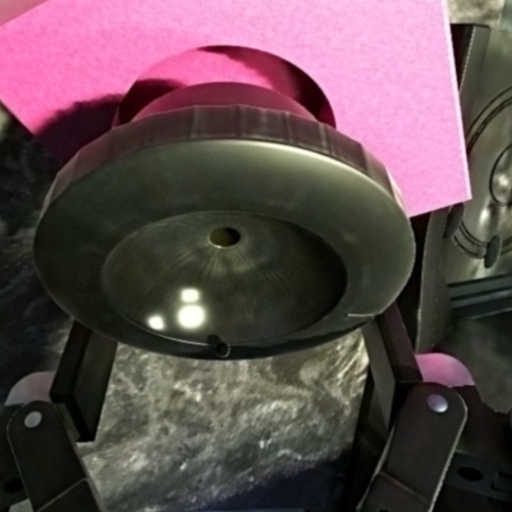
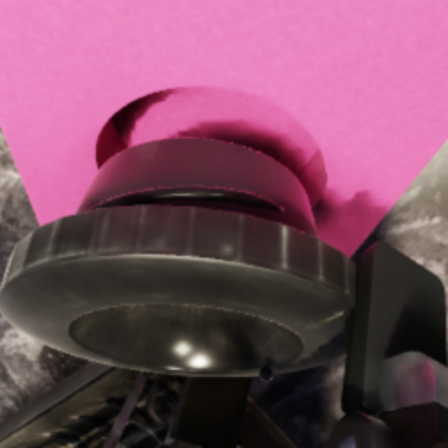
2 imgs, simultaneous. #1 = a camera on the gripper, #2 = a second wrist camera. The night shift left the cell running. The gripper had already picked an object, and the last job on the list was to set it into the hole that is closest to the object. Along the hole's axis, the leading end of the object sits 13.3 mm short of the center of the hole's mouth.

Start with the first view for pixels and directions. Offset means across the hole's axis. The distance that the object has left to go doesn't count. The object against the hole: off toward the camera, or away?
toward the camera
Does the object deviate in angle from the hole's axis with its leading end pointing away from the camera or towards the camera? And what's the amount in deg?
1° towards
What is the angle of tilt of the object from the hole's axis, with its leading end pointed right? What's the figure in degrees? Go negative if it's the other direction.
1
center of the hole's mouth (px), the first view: (222, 150)
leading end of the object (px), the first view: (224, 171)
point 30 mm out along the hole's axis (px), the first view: (224, 219)
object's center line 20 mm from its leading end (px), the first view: (224, 222)
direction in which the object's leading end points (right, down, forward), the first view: [-0.01, -0.75, 0.67]
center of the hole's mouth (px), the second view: (213, 178)
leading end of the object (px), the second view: (202, 208)
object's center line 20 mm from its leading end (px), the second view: (196, 267)
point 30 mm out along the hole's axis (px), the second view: (205, 260)
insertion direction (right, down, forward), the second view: [0.04, -0.85, 0.52]
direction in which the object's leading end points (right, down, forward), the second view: [0.04, -0.87, 0.50]
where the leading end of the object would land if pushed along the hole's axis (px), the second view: (205, 173)
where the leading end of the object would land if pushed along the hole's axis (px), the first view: (223, 143)
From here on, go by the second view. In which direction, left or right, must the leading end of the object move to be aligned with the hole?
right
